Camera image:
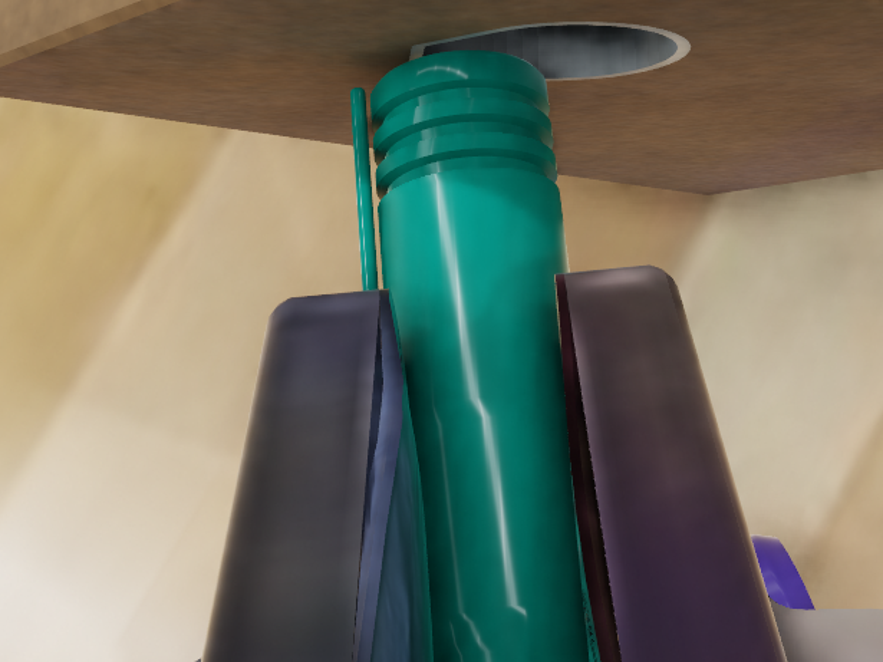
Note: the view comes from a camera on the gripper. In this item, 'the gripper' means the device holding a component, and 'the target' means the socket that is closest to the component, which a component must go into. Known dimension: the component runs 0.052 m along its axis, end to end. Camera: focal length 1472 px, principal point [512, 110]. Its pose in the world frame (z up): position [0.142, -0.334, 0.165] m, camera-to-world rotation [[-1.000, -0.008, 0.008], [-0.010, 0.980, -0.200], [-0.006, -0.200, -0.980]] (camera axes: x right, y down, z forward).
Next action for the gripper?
Tilt the component's rear end 5 degrees left and 13 degrees to the far side, pivoting on its leading end. Shift the component 6.9 mm right and 2.6 mm to the near side. Then guide it straight in.
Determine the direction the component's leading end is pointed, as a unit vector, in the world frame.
[0.12, -0.97, -0.22]
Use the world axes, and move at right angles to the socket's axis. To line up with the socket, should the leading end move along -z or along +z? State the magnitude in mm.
+z, 2.5 mm
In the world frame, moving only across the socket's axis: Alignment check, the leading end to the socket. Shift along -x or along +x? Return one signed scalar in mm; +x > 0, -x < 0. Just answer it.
-6.9
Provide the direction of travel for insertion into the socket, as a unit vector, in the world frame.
[0.04, -1.00, 0.00]
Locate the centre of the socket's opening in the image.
[548, 53]
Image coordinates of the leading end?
[446, 87]
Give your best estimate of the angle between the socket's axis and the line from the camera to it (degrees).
76 degrees
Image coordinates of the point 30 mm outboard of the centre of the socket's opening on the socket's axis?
[564, 521]
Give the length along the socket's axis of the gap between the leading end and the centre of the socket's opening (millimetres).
1.6 mm
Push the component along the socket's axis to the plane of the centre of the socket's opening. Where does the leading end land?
[446, 65]
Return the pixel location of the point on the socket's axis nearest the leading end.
[549, 76]
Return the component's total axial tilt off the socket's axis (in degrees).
14 degrees
